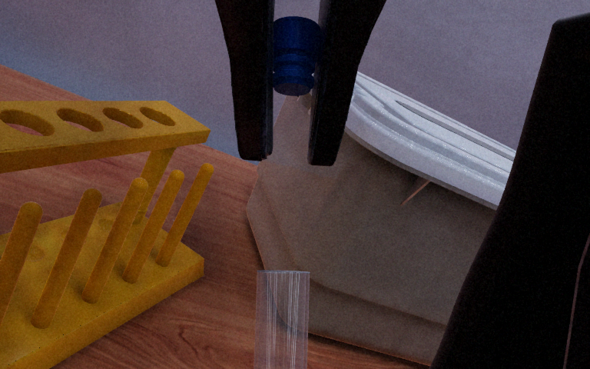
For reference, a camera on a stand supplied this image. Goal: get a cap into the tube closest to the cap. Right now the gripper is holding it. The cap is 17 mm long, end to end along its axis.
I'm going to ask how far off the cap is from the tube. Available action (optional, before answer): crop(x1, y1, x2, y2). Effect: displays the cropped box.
crop(50, 0, 410, 360)
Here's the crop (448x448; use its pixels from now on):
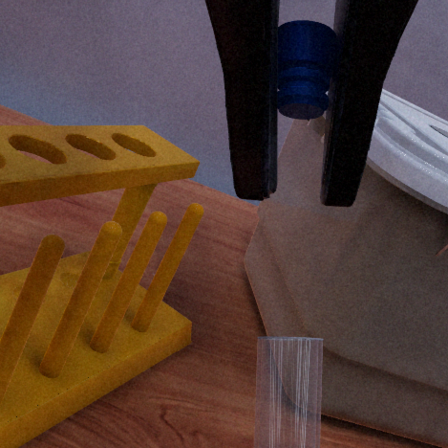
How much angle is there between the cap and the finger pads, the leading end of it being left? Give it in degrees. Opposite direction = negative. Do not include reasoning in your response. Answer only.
0
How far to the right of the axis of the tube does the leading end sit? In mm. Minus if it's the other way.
1
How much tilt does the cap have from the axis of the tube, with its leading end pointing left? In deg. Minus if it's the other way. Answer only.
2
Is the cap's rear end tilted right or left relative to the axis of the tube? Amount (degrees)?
2° right
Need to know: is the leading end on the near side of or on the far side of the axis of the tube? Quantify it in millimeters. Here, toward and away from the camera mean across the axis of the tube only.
Hard to tell from this view: probably between 3 mm to the near side and 20 mm to the far side. A closer look or another angle would help.
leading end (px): (301, 111)
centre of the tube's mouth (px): (290, 338)
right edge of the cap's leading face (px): (328, 113)
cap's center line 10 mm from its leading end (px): (303, 65)
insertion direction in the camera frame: [-0.03, 0.98, -0.19]
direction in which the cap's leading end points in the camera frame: [-0.05, 0.98, -0.19]
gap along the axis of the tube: 46 mm
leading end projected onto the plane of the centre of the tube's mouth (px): (294, 339)
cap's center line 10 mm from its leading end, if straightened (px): (302, 65)
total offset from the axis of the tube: 5 mm
